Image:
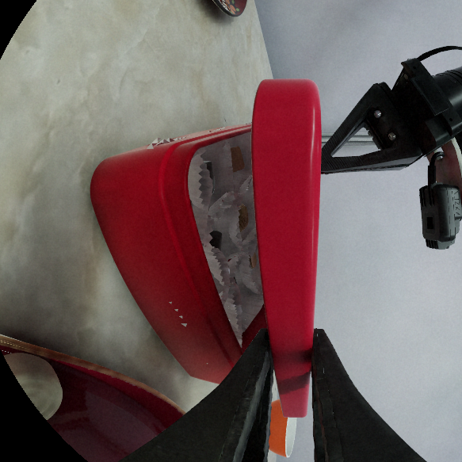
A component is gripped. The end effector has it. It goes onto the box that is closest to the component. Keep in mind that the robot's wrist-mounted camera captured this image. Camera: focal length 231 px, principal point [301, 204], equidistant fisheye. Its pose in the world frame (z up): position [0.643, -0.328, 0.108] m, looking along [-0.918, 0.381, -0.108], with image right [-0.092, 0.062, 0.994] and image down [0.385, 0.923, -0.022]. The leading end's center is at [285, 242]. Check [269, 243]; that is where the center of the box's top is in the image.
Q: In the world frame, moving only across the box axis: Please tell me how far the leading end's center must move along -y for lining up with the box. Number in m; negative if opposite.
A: -0.012

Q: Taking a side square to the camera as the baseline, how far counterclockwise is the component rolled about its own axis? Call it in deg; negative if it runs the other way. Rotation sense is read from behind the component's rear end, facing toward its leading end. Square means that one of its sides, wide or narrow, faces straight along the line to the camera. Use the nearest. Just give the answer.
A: 30

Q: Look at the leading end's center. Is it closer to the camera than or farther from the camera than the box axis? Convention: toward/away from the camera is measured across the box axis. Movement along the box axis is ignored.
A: closer
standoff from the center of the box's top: 0.017 m

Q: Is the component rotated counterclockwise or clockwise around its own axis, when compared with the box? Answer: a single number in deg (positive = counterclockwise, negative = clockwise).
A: -2
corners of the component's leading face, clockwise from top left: [249, 64], [290, 110], [292, 269], [284, 423]

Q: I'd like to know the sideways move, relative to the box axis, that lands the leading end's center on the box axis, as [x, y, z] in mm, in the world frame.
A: [-18.3, 11.9, 0.0]
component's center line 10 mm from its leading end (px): [300, 242]

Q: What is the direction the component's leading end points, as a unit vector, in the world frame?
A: [0.09, -0.07, -0.99]
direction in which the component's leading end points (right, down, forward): [-1.00, -0.01, 0.00]
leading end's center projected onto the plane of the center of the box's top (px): [261, 242]

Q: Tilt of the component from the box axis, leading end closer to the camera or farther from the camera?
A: closer

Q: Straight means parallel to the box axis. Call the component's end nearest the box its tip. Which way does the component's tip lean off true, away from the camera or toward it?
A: Toward
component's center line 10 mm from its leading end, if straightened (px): [300, 242]

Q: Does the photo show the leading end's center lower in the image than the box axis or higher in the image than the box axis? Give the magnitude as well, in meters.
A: 0.000 m
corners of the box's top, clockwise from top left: [176, 148], [279, 121], [292, 264], [264, 397]
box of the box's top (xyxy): [176, 121, 292, 397]

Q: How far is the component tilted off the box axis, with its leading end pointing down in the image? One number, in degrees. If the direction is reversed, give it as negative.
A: 0

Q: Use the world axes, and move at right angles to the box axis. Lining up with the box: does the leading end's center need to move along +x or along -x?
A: -x
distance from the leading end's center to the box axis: 0.022 m
